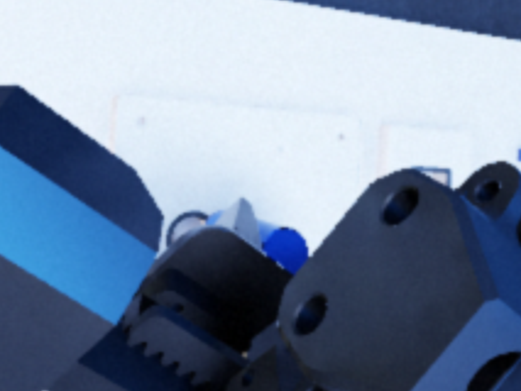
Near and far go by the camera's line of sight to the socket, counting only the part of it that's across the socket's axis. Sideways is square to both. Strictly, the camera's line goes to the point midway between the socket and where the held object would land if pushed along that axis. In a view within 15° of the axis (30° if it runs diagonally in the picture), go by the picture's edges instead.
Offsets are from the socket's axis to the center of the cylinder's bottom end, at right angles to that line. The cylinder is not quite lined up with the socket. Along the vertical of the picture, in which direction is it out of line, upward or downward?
Upward
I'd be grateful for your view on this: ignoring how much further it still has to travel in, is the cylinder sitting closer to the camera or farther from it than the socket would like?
farther
